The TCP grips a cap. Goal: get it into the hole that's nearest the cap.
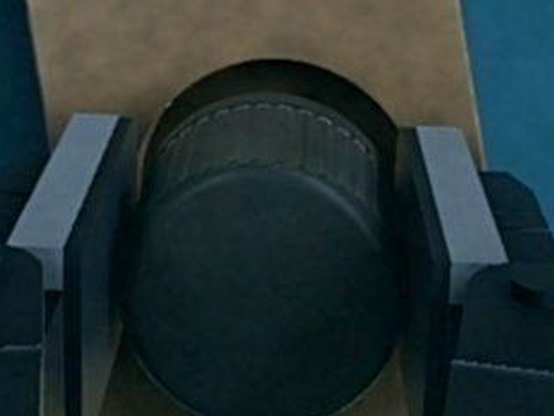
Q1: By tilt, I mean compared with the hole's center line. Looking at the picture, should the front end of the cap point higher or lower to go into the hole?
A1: lower
